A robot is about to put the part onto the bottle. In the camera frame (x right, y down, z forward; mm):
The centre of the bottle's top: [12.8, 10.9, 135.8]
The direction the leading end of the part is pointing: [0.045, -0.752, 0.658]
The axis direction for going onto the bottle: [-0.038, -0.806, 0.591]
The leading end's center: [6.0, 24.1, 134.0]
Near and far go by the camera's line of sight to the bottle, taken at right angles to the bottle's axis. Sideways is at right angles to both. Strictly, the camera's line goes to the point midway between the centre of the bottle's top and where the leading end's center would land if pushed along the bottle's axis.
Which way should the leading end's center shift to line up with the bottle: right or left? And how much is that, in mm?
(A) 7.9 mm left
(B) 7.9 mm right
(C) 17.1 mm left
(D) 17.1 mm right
B

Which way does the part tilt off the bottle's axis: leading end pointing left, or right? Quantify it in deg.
Right, 4 degrees

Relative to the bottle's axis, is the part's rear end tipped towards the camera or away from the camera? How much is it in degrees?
Towards, 5 degrees

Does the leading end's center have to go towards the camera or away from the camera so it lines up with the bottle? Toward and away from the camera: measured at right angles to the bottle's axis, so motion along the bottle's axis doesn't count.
Towards
